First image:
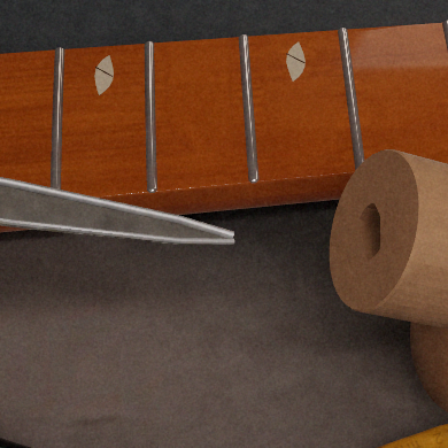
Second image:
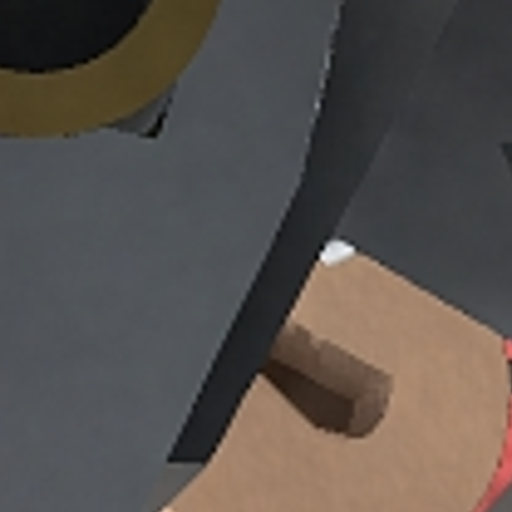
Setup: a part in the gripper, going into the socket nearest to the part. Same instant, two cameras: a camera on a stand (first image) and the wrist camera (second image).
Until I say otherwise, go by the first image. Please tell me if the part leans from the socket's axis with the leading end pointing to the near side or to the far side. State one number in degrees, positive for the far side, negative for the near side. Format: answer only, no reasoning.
-2
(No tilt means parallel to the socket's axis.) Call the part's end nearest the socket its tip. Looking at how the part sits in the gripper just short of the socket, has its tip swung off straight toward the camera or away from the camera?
Its tip has swung 2° toward the camera.
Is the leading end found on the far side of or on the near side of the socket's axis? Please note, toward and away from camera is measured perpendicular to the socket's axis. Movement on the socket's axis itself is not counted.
Near side
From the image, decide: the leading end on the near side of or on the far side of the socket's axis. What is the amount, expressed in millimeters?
4 mm to the near side
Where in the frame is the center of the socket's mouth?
(371, 229)
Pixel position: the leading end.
(233, 238)
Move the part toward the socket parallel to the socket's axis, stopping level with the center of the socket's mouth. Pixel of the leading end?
(373, 267)
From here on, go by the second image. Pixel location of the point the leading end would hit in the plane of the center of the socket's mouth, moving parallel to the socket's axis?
(247, 317)
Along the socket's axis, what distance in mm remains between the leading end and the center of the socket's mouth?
32 mm
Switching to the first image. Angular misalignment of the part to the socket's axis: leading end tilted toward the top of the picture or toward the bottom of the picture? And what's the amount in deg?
2 deg up
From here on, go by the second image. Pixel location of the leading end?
(322, 251)
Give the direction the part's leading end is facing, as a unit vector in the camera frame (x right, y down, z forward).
[-0.23, 0.41, 0.88]
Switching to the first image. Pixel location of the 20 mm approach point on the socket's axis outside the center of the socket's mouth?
(287, 210)
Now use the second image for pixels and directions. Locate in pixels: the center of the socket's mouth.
(321, 384)
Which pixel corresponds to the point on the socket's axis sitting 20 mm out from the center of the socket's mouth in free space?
(371, 349)
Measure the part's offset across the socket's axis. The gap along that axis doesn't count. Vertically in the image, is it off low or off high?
High
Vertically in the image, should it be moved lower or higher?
Lower
